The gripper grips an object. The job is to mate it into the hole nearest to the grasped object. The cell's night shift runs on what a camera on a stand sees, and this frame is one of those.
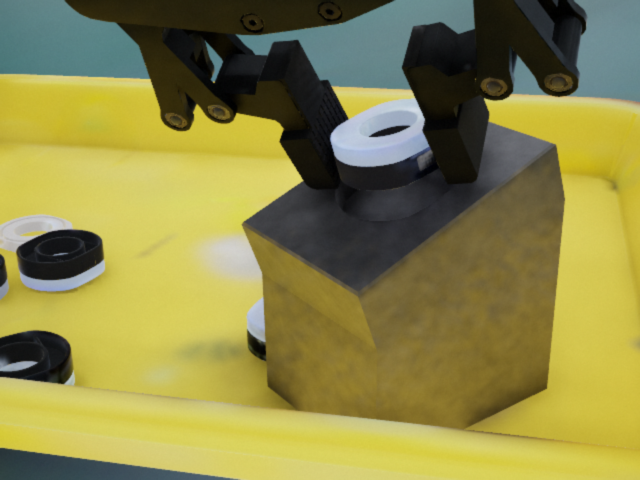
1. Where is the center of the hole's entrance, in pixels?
(398, 179)
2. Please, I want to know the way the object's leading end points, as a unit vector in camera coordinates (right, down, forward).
[0.26, 0.85, 0.47]
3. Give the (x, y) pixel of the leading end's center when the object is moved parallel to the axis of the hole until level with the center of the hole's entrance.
(400, 174)
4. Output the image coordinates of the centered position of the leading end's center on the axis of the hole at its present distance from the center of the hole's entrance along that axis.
(394, 167)
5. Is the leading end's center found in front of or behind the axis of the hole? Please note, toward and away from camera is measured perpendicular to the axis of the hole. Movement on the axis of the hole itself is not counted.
behind
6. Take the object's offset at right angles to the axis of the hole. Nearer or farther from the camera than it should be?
farther
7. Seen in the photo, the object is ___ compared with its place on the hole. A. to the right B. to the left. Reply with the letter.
A
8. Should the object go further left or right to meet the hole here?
left
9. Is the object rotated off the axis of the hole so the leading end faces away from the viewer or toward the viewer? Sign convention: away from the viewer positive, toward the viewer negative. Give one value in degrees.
-8
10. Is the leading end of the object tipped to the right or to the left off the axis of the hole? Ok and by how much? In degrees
left, 2 deg
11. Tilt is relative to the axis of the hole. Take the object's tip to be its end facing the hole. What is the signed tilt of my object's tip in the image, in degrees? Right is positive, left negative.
-2°
